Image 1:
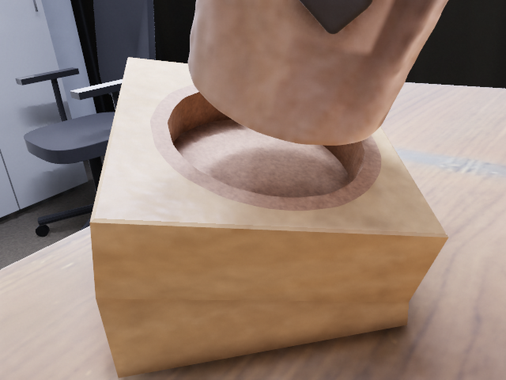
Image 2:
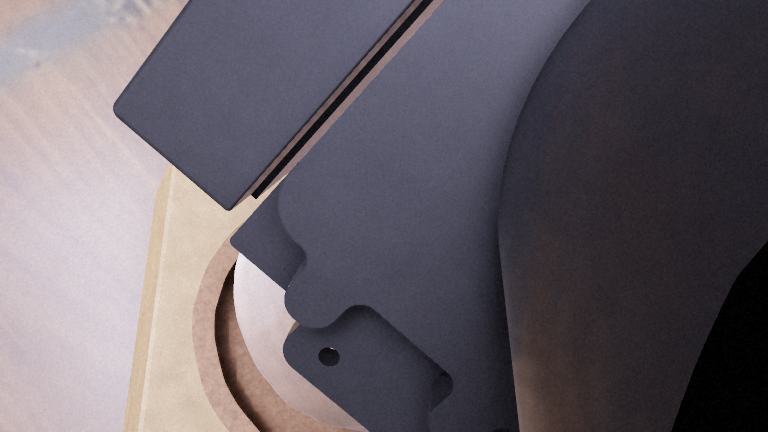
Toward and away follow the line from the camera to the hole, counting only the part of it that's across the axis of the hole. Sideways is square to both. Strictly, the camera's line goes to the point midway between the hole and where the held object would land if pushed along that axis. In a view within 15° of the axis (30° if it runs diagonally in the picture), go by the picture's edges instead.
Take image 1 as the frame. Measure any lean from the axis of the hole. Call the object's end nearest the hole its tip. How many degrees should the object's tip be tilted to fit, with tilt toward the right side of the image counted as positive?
5°

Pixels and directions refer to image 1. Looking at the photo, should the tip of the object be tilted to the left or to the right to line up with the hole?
To the right.

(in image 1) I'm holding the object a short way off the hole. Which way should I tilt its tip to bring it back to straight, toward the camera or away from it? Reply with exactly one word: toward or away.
toward

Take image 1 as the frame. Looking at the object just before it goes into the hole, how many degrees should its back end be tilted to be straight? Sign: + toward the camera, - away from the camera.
-3°

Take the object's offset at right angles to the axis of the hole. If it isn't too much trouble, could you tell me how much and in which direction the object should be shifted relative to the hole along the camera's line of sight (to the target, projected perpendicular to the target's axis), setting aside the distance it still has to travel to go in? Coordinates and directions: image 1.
4 mm toward the camera

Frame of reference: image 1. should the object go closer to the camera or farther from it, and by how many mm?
closer to the camera, 4 mm

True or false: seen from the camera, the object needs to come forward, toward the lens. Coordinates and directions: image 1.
True

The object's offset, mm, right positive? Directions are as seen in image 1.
3 mm
